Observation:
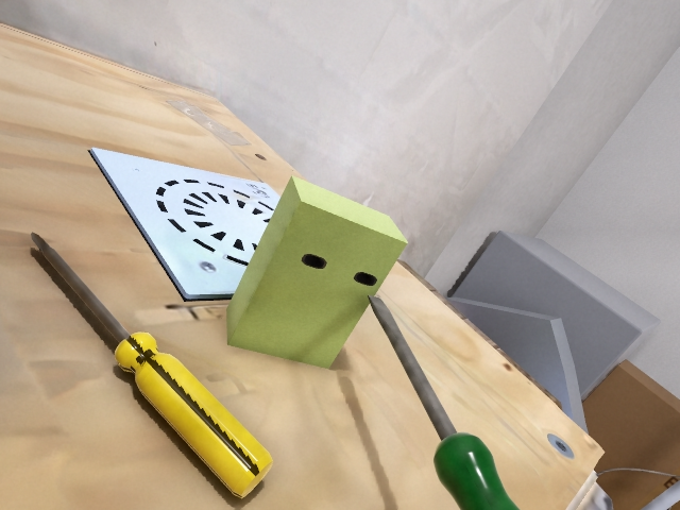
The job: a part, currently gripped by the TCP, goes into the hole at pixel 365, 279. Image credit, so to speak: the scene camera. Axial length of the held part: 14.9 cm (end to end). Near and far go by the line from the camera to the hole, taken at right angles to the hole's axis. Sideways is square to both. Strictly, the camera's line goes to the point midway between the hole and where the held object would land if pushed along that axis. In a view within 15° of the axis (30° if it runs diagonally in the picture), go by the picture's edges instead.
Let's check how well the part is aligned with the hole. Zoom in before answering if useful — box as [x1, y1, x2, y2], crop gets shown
[320, 240, 430, 350]
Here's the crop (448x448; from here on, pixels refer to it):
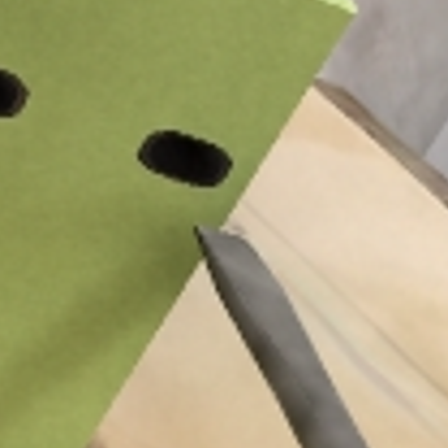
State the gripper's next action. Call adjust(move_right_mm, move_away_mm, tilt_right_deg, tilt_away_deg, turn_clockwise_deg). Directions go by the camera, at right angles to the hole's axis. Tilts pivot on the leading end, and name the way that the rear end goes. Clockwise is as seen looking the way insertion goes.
adjust(0.2, -9.9, -1, -4, 0)
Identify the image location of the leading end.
(220, 234)
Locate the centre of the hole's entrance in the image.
(185, 159)
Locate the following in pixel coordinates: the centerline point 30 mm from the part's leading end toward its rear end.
(318, 420)
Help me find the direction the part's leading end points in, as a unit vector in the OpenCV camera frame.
[-0.27, -0.54, 0.80]
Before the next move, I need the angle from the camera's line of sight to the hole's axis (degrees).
37°
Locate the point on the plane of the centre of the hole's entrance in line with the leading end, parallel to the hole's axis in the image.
(215, 222)
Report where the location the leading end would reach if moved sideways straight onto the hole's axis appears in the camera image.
(191, 170)
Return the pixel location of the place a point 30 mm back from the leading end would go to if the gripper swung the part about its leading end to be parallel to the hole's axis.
(306, 410)
